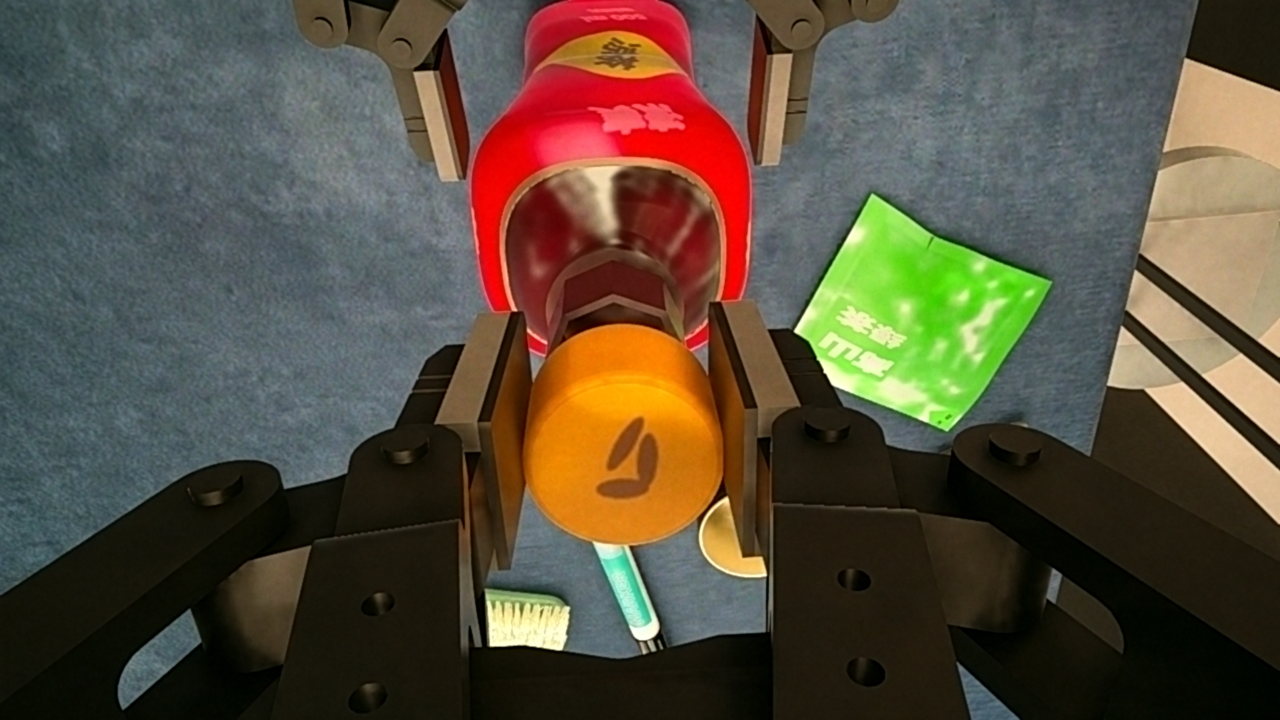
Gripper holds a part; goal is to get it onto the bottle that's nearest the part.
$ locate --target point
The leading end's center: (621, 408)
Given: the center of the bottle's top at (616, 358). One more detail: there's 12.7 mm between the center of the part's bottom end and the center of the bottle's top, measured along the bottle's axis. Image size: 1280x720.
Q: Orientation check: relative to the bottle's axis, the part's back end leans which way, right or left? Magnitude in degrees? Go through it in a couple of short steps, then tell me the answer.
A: Leading end at (621, 408)
10 mm back along its center line: (623, 439)
If it were straight, that would be at (622, 444)
The difference has a component of 0.5 px right
At about 6.48 px/mm, that's 0.5 / 6.48 = 0.1 mm
Its back end leans asin(0.1 / 10) = 1° that way, so its leading end points left
Answer: 1 degree right
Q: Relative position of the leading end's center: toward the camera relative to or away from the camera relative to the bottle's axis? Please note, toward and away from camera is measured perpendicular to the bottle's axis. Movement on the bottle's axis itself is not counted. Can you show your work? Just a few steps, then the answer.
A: Leading end at (621, 408), bottle at (616, 358)
Gap along the axis ≈ 12.7 mm
Pushed straight on, it lands at (620, 368)
Its miss has a component of 9.9 px away from the camera
Scale that way ≈ 4.83 px/mm
Offset = 9.9 / 4.83 = 2.0 mm
Answer: away
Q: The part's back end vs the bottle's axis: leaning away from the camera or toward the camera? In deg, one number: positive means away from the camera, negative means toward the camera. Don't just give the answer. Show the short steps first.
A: If it were straight, the part would be seen about 34° from end-on
It's seen about 28° from end-on
Its back end leans 34 - 28 = 6° toward the camera, so its leading end points away from the camera
Answer: -6
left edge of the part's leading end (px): (529, 411)
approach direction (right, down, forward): [-0.04, -0.51, 0.86]
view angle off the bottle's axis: 31 degrees
